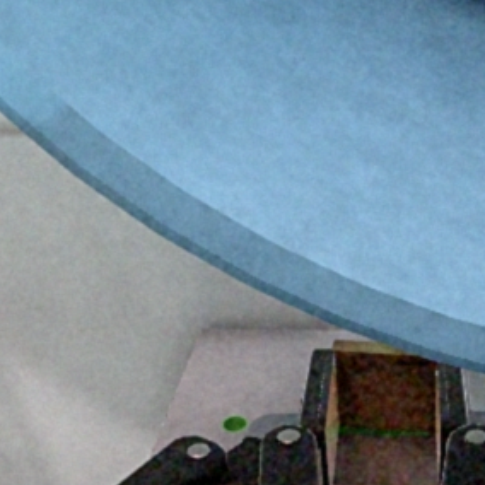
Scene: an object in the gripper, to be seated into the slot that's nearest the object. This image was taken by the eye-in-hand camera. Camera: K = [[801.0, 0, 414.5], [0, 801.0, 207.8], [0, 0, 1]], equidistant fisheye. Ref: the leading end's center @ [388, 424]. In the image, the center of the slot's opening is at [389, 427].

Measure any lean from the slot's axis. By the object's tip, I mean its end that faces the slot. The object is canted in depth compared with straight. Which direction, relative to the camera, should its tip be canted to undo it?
Away from the camera
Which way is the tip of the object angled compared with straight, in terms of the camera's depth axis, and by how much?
Toward the camera, 3°
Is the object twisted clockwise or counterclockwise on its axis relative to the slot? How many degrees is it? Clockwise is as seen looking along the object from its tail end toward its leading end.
6° clockwise
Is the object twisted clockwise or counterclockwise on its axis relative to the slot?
Clockwise
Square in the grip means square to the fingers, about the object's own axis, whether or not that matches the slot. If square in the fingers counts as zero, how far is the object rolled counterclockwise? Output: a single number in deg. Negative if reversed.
-7
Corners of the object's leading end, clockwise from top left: [338, 414], [440, 421], [439, 433], [334, 426]
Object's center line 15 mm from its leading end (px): [387, 377]
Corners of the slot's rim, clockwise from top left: [337, 419], [442, 419], [443, 434], [335, 434]
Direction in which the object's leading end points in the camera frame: [0.00, 0.93, 0.36]
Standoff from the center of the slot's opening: 1.1 mm
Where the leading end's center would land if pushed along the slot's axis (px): [388, 427]
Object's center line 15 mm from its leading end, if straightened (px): [386, 379]
